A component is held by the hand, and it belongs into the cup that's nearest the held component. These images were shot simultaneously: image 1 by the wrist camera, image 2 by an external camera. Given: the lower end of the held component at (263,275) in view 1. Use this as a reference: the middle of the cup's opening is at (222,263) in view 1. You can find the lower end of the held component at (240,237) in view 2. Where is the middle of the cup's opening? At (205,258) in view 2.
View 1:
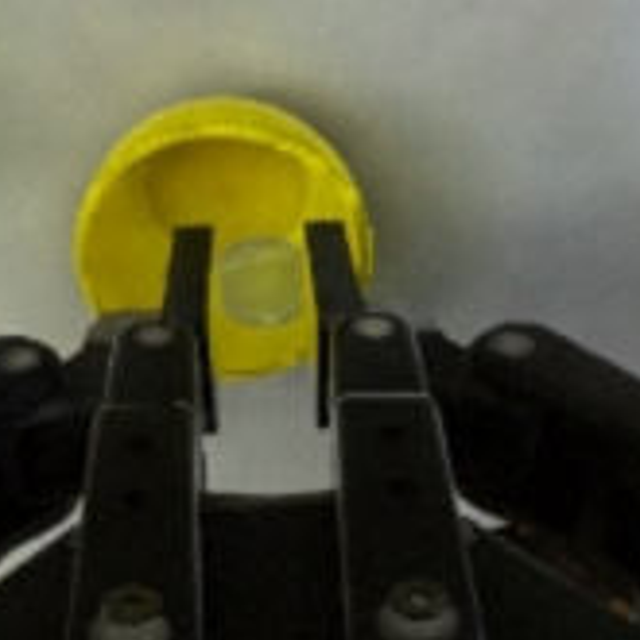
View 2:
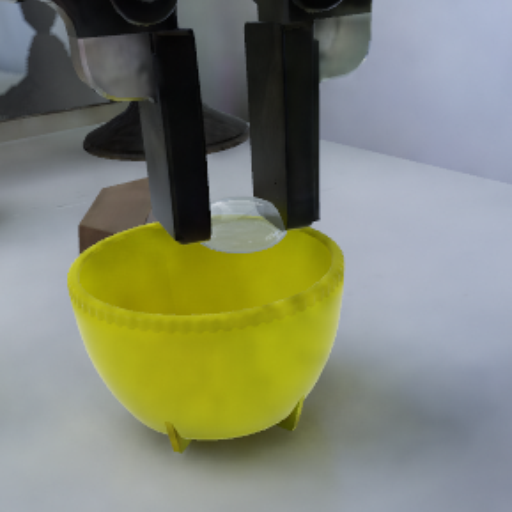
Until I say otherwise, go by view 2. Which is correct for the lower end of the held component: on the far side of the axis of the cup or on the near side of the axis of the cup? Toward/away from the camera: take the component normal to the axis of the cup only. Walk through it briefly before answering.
View 2: leading end at (240,237), cup at (205,258)
View 1: leading end at (263,275), cup at (222,263)
Let g be the gap along the axis, d the offset away from view 2's camera, and s the offset to the right in view 2
s ≈ 7.7 mm
In view 2 it looks 3.7 mm out along the axis: 0.93 g + 0.36 d - 0.01 s = 3.7
In view 1 it looks 1.8 mm out along the axis: 0.51 g - 0.85 d + 0.15 s = 1.8
Solving: g = 3.5 mm, d = 1.4 mm
=> far side
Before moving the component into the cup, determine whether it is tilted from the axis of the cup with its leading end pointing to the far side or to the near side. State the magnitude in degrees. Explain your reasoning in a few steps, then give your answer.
Leading end at (240,237)
10 mm back along its center line: (239,190)
If it were straight, that would be at (237,189)
The difference has a component of 1.1 px to the near side
At about 1.45 px/mm, that's 1.1 / 1.45 = 0.8 mm
Its rear end leans asin(0.8 / 10) = 5° that way, so its leading end points to the far side
=> far side, 5°
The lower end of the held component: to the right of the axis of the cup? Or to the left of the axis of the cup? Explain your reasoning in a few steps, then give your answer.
Leading end at (240,237), cup at (205,258)
Gap along the axis ≈ 3.6 mm
Pushed straight in, it lands at (241,253)
Its miss has a component of 36.2 px right
Scale that way ≈ 4.73 px/mm
Offset = 36.2 / 4.73 = 7.7 mm
=> right
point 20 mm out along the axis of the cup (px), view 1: (219,321)
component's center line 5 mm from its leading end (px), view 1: (263,290)
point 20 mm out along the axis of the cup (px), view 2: (196,160)
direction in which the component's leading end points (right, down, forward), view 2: [0.03, 0.79, 0.61]
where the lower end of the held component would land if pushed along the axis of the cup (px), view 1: (262,265)
